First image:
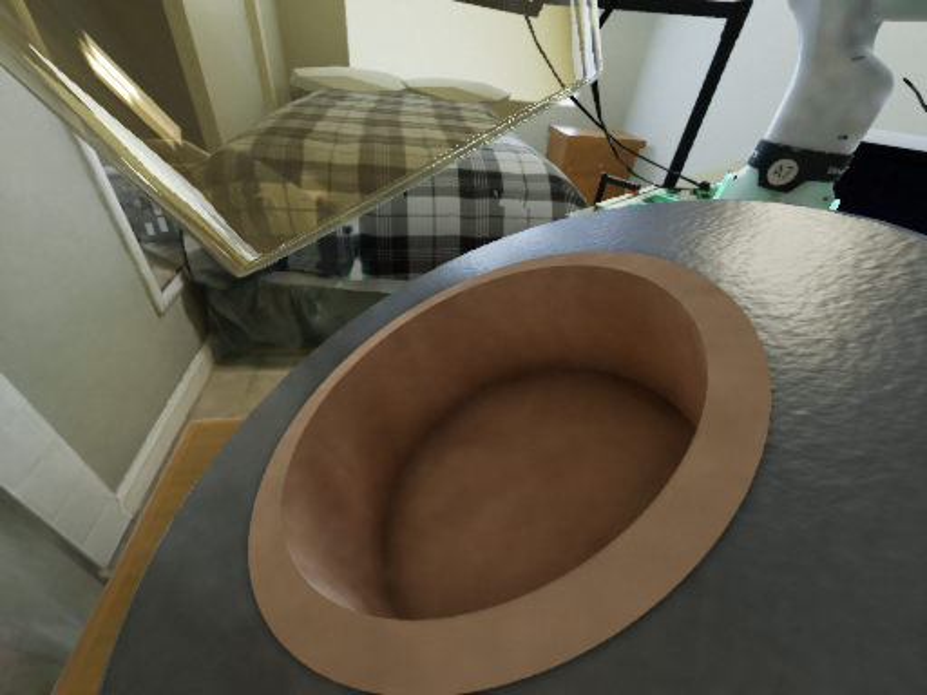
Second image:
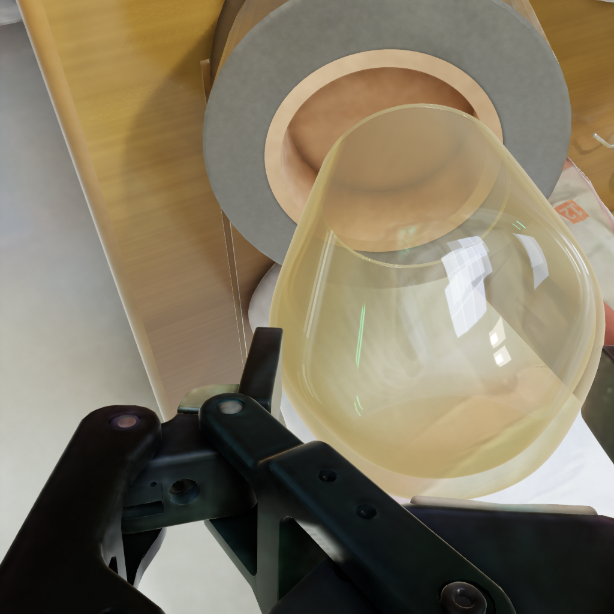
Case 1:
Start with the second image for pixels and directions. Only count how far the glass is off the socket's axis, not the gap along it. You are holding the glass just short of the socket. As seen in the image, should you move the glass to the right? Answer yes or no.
No
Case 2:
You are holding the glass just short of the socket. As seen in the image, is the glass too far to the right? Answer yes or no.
Yes
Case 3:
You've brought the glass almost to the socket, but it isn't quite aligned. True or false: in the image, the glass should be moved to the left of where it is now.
True
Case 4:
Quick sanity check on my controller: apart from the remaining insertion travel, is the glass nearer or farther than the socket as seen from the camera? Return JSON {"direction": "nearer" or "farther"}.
{"direction": "nearer"}
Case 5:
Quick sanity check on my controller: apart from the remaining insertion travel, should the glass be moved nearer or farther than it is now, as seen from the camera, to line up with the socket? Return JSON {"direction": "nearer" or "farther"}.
{"direction": "farther"}
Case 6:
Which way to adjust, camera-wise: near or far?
Far.
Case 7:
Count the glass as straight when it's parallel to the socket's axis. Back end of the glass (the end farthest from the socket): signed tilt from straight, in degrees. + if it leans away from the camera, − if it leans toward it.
-4°
